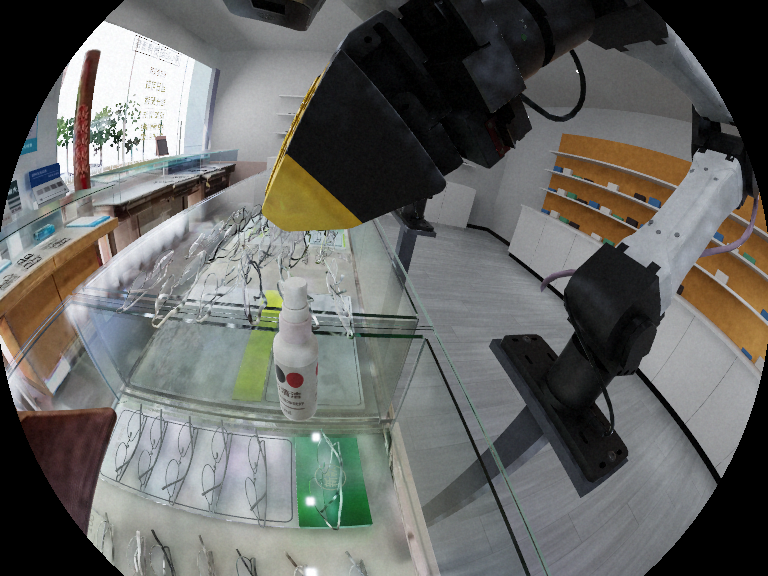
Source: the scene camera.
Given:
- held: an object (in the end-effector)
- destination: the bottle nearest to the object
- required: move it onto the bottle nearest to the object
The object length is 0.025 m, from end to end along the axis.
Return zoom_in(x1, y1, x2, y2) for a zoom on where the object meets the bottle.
zoom_in(240, 210, 340, 310)
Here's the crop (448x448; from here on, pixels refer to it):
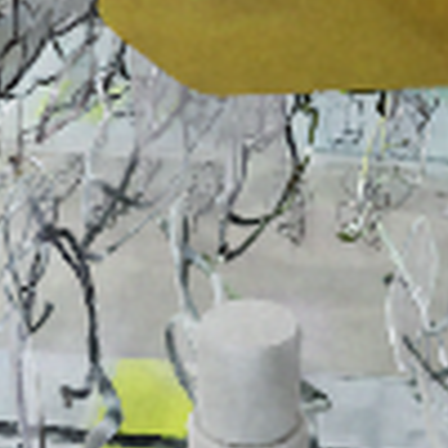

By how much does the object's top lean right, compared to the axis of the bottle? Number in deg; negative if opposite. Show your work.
Lower end at [212, 177]
10 mm back along its center line: [207, 95]
If it were straight, that would be at [216, 90]
The difference has a component of 8.2 px left
At about 9.26 px/mm, that's 8.2 / 9.26 = 0.9 mm
Its top leans asin(0.9 / 10) = 5° that way, so its lower end points right
Answer: -5

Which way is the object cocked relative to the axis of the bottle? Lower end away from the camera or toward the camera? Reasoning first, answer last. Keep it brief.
If it were straight, the object would be seen about 67° from end-on
It's seen about 61° from end-on
Its top leans 67 - 61 = 6° toward the camera, so its lower end points away from the camera
Answer: Away

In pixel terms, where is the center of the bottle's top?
[249, 322]

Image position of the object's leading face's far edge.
[214, 142]

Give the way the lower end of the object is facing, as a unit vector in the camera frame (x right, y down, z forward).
[-0.13, 0.79, 0.60]

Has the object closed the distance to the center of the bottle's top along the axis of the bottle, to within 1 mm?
No

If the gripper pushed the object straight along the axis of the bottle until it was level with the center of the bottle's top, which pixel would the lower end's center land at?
[209, 321]
